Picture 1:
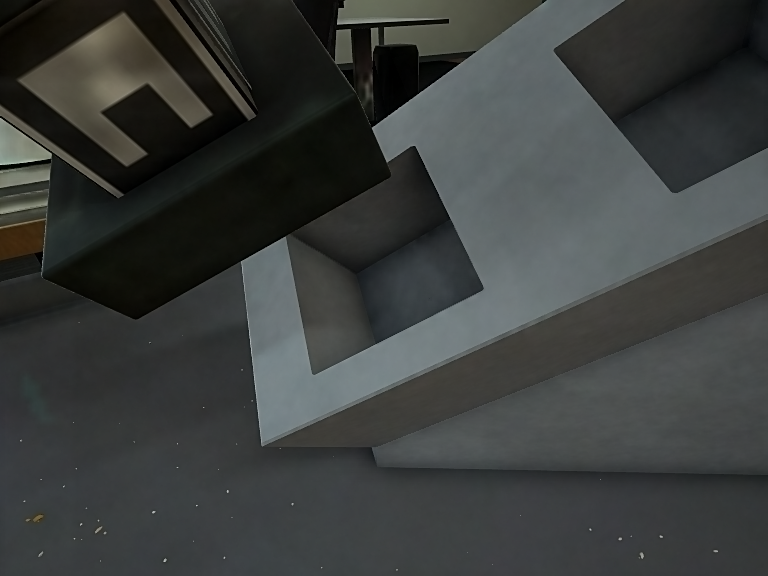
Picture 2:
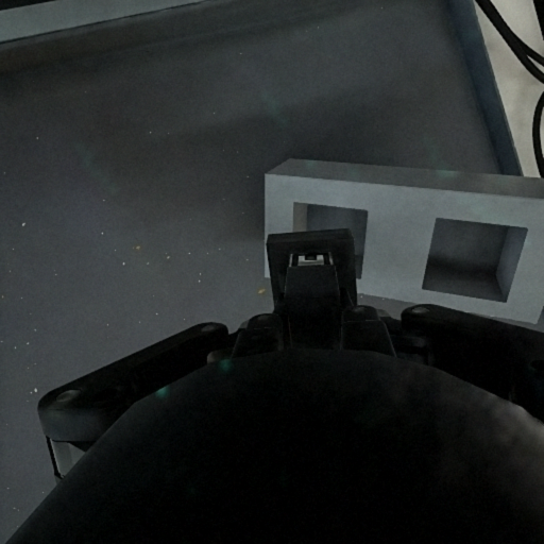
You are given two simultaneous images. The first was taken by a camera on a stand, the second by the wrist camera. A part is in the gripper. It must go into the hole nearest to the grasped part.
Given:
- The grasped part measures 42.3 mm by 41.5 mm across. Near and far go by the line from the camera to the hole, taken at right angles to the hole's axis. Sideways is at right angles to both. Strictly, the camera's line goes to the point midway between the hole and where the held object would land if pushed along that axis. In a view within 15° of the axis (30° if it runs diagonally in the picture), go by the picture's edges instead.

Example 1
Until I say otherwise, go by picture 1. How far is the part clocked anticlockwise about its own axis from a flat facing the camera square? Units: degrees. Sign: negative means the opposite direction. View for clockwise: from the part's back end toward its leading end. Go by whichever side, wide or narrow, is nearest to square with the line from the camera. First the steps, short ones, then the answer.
Across its leading end, its midline runs from (129, 224) to (345, 98)
Square to the camera, that would run from (135, 246) to (330, 82)
So it's rolled about 16° clockwise
So: -16
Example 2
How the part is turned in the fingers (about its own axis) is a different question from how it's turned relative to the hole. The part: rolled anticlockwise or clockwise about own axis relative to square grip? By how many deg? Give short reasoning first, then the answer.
Across its leading end, its midline runs from (129, 224) to (345, 98)
Square in the fingers, that would run from (129, 226) to (344, 96)
So it's rolled about 1° clockwise
So: clockwise, 1°
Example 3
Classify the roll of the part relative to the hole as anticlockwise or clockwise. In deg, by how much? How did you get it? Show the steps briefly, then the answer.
Across its leading end, its midline runs from (129, 224) to (345, 98)
Matched to the hole, that would run from (129, 213) to (349, 108)
So it's rolled about 8° anticlockwise
So: anticlockwise, 8°
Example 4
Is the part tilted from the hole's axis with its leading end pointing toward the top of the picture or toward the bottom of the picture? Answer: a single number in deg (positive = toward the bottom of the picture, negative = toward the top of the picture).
12
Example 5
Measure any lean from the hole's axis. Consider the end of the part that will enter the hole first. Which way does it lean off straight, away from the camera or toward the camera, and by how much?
Away from the camera, 6°
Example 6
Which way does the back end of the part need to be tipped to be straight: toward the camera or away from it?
The back end needs to be tipped away from the camera.
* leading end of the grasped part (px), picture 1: (234, 162)
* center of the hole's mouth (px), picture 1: (366, 255)
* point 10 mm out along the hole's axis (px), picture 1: (341, 238)
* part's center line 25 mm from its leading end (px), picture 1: (100, 13)
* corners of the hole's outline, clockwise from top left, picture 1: (284, 232), (417, 141), (483, 290), (311, 376)
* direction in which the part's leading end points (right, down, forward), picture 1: [0.31, 0.43, 0.85]
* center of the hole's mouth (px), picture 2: (327, 241)
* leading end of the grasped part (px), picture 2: (312, 268)
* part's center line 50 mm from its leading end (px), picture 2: (313, 320)
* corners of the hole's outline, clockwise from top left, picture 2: (293, 201), (370, 210), (360, 279), (290, 268)
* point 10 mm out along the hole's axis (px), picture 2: (324, 247)
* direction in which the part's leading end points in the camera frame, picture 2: [0.09, -0.43, 0.90]
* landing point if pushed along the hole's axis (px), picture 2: (328, 240)
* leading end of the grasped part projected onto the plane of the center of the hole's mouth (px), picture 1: (366, 253)
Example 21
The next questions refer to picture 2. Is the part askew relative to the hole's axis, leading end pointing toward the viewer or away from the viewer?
away
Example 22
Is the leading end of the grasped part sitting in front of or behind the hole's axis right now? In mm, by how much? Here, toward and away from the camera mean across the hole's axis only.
in front, 0.4 mm
